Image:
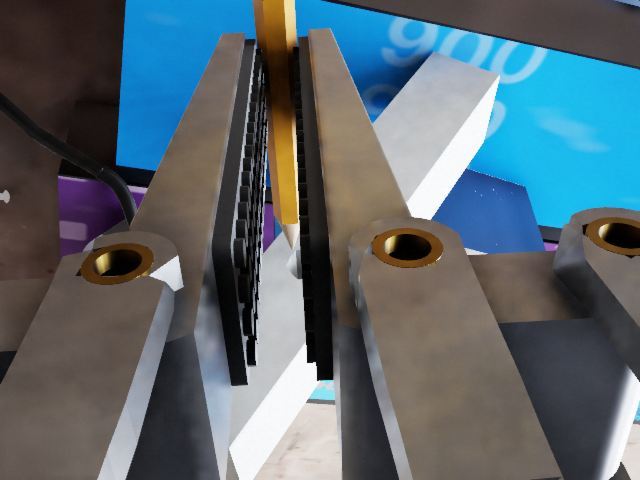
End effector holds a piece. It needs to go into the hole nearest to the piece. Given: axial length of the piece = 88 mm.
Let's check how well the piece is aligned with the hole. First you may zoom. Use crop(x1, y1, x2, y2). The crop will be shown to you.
crop(210, 160, 350, 300)
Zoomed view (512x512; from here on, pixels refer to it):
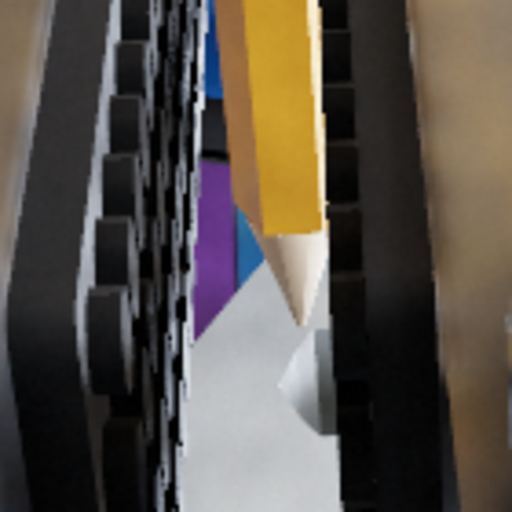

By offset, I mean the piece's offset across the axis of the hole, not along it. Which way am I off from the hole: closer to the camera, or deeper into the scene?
Deeper into the scene.

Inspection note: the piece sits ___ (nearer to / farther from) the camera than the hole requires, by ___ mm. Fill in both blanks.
Farther from, 4 mm

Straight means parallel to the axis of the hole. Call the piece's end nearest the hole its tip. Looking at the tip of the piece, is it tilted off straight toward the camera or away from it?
Toward

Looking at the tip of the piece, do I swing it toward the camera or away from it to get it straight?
Away

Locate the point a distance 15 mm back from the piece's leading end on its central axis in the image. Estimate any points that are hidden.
[289, 165]

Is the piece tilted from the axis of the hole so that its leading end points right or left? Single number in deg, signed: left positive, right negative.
0.1

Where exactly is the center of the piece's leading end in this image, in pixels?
[301, 324]

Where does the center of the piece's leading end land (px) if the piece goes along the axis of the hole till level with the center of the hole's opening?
[302, 342]

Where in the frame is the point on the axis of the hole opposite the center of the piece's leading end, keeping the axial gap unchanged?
[353, 363]

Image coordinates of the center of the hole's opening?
[354, 380]
